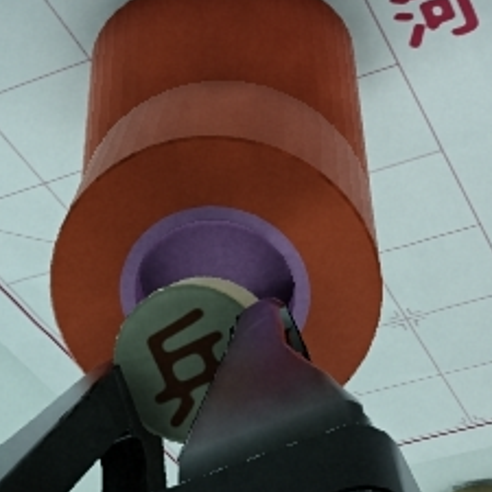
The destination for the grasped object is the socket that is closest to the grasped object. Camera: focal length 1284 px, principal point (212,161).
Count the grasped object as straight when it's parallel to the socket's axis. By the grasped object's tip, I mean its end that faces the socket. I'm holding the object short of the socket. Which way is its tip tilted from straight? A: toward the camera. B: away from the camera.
B

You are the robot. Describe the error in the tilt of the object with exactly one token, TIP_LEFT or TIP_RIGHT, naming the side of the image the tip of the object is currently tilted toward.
TIP_RIGHT

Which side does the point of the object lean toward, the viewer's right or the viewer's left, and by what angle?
The viewer's right, 10°

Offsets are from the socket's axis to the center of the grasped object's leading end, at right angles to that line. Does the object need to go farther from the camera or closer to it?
Closer to the camera, by 3.3 mm.

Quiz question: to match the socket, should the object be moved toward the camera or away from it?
Toward it
